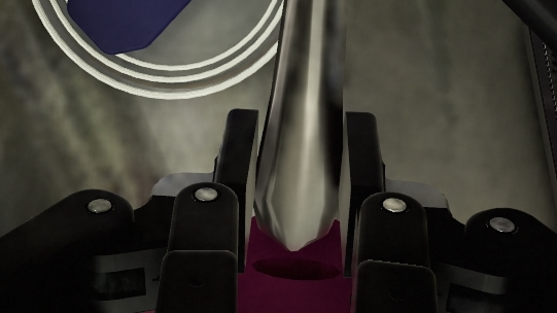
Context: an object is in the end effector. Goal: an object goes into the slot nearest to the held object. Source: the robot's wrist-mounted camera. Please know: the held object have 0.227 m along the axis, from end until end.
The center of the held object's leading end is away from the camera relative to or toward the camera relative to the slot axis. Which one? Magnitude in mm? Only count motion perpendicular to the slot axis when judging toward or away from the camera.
3.3 mm toward

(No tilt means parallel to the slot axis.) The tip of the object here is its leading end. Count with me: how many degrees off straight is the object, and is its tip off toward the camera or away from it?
6 degrees, toward the camera.

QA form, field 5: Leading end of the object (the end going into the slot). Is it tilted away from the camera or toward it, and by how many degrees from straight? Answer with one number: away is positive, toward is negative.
-6°

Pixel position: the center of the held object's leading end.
(291,243)

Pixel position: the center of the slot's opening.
(296,268)

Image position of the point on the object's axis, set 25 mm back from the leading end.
(299,168)

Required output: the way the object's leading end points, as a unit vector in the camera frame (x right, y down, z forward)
[-0.03, 0.77, 0.63]

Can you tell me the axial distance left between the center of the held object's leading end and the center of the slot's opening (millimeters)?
14.8

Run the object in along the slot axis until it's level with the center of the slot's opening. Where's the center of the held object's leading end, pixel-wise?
(288,277)

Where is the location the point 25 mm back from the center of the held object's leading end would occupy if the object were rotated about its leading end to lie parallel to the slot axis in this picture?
(299,175)
